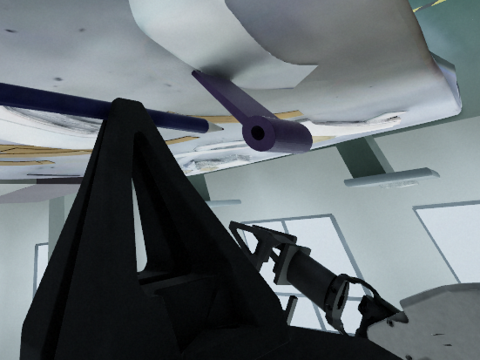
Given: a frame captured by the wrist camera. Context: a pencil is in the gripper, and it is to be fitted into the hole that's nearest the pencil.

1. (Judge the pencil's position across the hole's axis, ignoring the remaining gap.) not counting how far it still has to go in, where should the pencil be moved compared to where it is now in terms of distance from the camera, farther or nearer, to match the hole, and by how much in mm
farther, 2.3 mm
